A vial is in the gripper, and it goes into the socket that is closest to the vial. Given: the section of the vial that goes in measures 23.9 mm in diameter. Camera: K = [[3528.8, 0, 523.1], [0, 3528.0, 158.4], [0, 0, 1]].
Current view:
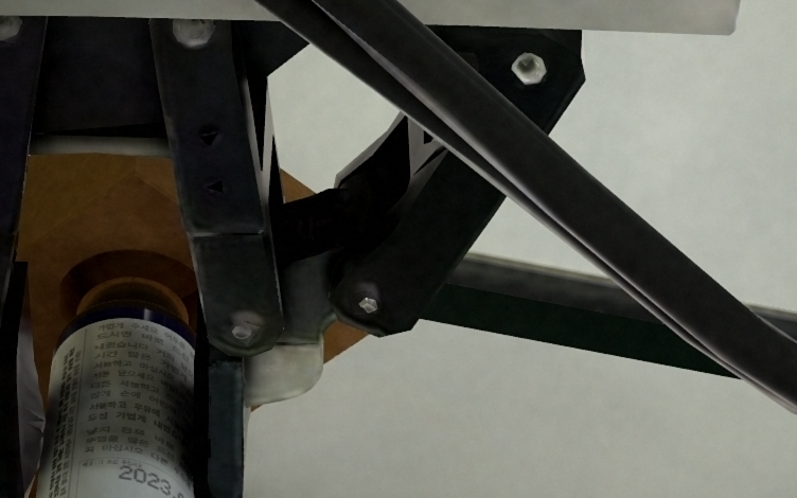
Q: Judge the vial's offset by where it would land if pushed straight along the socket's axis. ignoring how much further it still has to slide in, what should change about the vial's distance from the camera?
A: make it farther
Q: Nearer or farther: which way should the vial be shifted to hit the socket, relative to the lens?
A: Farther
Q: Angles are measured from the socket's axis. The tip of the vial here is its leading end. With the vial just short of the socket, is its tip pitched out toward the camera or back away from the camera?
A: Back away from the camera
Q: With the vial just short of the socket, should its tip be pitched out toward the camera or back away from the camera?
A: Out toward the camera
